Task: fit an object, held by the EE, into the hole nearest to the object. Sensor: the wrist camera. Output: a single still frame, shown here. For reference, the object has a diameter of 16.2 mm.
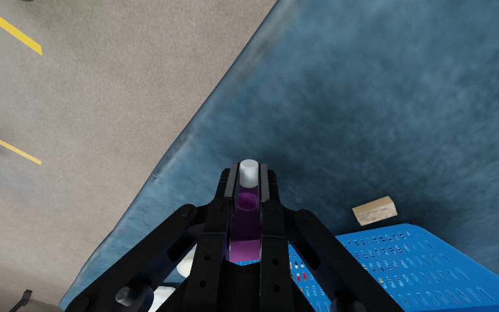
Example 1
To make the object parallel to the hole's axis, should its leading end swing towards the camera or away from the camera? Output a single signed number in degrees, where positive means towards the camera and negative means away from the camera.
-1

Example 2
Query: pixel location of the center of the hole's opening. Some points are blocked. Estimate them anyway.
(247, 201)

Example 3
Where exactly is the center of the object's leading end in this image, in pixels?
(248, 182)

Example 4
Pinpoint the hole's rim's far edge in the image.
(247, 193)

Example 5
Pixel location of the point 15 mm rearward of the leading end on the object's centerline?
(249, 167)

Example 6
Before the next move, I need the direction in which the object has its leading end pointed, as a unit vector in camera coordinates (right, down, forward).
[-0.04, 0.88, 0.48]

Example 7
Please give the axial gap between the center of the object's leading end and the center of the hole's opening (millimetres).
24.9 mm

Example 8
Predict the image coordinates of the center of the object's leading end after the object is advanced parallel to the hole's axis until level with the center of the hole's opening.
(247, 203)

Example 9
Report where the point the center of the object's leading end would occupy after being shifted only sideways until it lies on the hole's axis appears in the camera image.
(248, 180)

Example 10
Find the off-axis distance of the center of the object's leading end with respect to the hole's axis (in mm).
2.5 mm
